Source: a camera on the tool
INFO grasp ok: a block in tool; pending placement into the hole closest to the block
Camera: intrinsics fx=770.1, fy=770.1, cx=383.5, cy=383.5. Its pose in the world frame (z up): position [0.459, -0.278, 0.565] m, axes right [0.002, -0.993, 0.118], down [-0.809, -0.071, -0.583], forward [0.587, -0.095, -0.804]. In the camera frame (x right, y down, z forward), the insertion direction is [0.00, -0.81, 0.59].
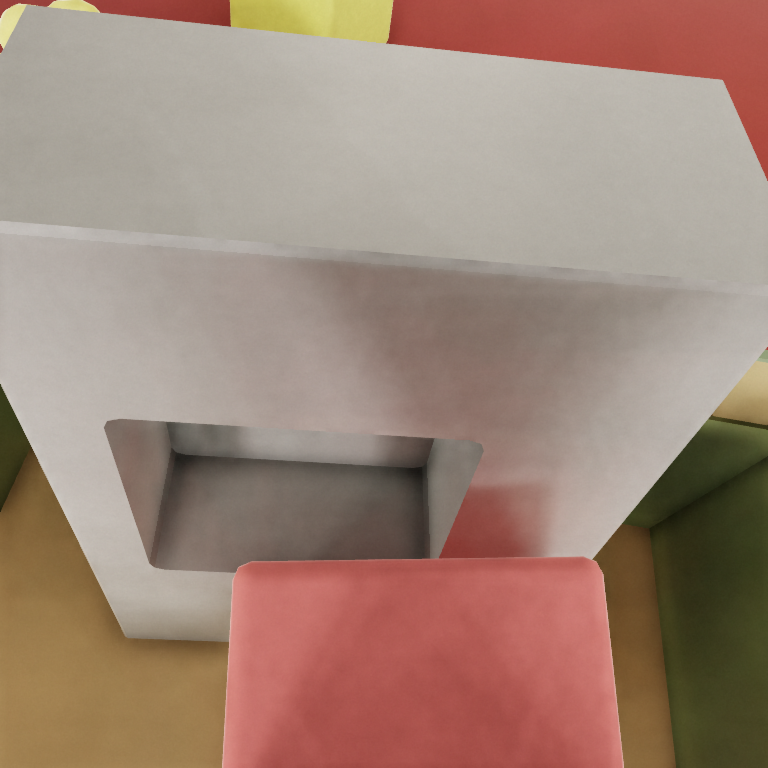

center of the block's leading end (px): [415, 577]
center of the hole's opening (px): [294, 514]
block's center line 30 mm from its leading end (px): [418, 740]
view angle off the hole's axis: 64 degrees
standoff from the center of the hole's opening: 8.2 mm
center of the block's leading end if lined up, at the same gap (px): [291, 554]
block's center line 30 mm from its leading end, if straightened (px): [418, 737]
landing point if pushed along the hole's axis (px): [414, 539]
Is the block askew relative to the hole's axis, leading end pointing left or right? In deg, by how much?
left, 1 degree
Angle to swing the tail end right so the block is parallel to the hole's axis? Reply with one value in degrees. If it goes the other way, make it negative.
-1
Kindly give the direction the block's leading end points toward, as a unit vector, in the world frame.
[0.96, 0.04, 0.26]
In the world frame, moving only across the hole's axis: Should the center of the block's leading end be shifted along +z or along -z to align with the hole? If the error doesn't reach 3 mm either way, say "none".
+z
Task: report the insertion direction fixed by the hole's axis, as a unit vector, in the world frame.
[1.00, 0.00, 0.00]
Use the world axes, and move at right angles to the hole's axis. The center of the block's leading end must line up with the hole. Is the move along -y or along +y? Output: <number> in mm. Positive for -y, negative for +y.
-25.0
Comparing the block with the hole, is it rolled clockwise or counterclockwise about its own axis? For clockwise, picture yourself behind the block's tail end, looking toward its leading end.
counterclockwise
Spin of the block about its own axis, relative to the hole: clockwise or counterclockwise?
counterclockwise
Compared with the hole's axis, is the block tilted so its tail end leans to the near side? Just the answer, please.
no
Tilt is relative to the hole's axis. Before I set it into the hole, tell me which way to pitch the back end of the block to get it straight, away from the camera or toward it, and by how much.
Toward the camera by 16°
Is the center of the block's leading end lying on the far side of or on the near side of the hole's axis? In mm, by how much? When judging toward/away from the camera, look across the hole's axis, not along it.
far side, 10.3 mm
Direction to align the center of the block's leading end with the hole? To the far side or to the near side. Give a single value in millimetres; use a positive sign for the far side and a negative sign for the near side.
-10.3
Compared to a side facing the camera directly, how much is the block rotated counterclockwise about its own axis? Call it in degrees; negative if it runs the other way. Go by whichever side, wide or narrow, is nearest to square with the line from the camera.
-1
